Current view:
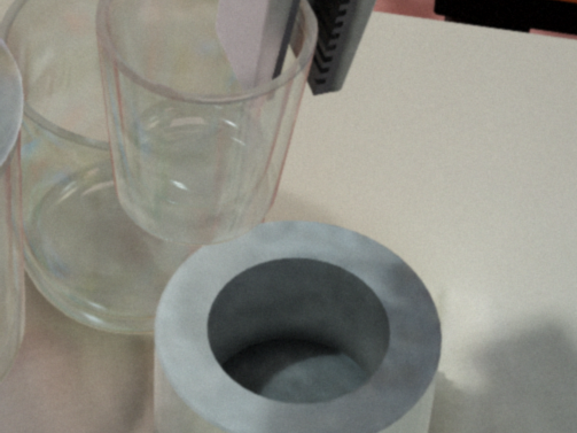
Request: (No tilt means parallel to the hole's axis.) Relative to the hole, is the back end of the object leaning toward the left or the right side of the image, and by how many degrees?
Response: Toward the right side, 1.7 degrees
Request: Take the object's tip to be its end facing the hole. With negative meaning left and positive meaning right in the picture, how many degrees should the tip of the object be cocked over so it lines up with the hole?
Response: 1.7°
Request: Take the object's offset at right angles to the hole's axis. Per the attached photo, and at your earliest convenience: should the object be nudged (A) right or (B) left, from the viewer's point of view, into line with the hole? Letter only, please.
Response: A
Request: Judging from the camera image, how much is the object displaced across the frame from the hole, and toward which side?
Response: 26.7 mm toward the left
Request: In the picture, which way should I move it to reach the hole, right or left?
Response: right
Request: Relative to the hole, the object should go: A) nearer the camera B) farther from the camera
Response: A
